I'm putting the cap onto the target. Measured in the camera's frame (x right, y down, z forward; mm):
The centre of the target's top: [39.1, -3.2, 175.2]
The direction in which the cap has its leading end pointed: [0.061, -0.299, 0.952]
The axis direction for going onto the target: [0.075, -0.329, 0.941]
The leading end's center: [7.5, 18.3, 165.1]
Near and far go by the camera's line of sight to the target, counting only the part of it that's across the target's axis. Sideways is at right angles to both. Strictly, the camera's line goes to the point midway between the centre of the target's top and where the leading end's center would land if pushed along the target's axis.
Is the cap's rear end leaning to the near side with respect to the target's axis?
Yes
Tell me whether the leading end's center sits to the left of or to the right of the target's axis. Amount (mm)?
Left, 32.8 mm
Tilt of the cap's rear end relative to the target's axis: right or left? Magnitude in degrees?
Right, 1°
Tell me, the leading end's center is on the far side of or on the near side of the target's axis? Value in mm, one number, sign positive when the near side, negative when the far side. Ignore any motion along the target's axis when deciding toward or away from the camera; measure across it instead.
-11.3
